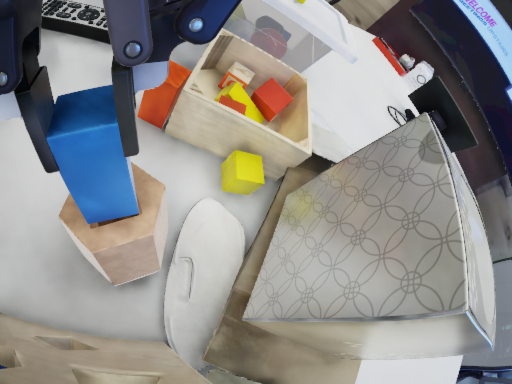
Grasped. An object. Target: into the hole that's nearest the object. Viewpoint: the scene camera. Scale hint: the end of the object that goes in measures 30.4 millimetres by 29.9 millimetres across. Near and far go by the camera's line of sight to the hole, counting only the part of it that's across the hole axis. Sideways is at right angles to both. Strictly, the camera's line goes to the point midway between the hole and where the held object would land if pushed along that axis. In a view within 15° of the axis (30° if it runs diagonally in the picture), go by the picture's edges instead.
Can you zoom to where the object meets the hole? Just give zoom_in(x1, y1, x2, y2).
zoom_in(0, 50, 250, 300)
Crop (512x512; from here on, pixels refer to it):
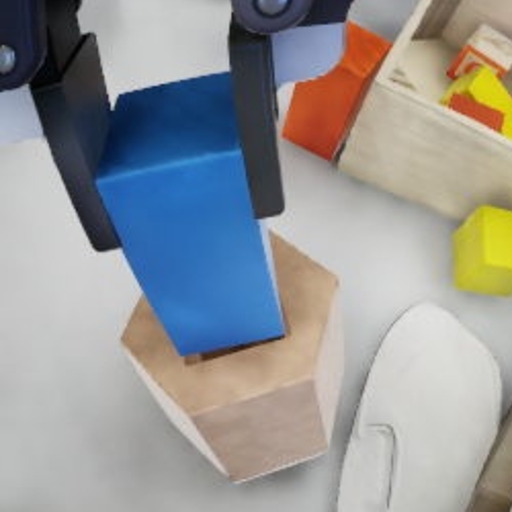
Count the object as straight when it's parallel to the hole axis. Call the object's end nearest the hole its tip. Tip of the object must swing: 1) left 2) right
1
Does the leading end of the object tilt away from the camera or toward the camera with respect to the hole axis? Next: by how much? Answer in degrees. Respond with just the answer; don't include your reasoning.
away, 3 degrees
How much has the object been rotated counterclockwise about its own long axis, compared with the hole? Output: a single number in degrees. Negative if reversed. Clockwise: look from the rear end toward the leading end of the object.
-7
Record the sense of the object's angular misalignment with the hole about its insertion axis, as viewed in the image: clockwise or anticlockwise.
clockwise
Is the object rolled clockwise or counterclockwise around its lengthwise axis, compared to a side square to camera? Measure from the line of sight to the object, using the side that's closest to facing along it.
clockwise
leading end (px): [227, 301]
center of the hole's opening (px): [227, 306]
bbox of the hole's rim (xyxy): [171, 254, 292, 368]
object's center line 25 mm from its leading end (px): [205, 238]
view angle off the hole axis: 41 degrees
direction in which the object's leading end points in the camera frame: [-0.23, 0.60, 0.77]
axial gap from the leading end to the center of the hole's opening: 2.6 mm
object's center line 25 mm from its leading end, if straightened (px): [208, 234]
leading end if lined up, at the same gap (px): [225, 300]
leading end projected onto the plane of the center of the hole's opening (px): [229, 307]
